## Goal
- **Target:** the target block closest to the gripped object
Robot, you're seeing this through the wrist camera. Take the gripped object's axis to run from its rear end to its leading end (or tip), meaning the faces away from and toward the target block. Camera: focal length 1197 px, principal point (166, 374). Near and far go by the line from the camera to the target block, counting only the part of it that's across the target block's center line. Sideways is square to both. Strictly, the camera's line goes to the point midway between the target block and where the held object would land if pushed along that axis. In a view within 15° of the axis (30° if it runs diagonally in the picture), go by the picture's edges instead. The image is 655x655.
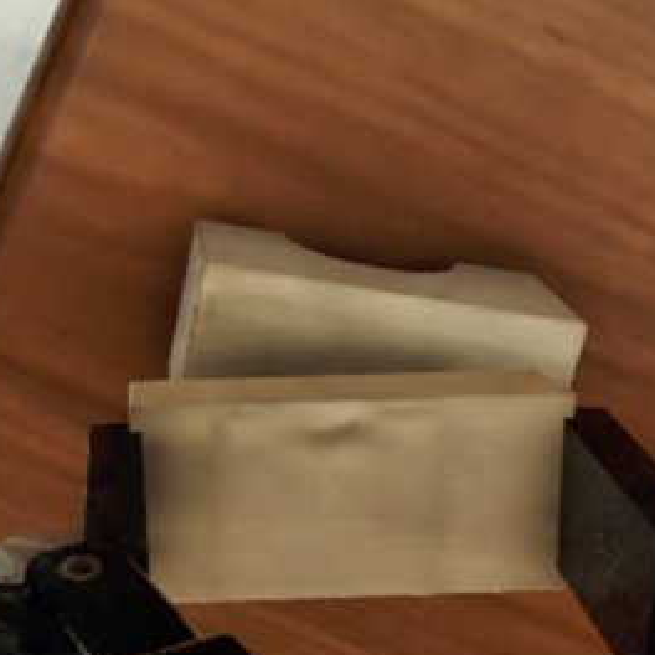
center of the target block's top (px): (378, 378)
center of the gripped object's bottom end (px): (334, 468)
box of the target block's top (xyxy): [169, 260, 593, 487]
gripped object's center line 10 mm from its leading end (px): (346, 488)
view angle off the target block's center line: 24 degrees
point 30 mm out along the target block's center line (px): (419, 458)
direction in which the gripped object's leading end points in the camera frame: [-0.03, -0.21, 0.98]
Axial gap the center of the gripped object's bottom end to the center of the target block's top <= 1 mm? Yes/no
no
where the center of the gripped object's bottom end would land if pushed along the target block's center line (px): (320, 428)
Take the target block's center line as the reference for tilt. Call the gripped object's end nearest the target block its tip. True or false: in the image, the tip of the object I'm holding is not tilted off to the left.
False
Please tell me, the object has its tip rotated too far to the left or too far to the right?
Too far to the left.
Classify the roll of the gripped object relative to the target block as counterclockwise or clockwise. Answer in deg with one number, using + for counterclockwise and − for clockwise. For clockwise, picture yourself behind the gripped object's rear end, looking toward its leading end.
11
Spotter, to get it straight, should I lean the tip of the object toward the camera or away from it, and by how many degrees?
Toward the camera, 8°
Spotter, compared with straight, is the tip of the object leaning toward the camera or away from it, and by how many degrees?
Away from the camera, 8°
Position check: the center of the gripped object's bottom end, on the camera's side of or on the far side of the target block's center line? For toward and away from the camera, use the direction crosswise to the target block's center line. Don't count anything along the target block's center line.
far side
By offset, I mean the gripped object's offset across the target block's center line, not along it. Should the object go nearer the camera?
Yes
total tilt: 9 degrees
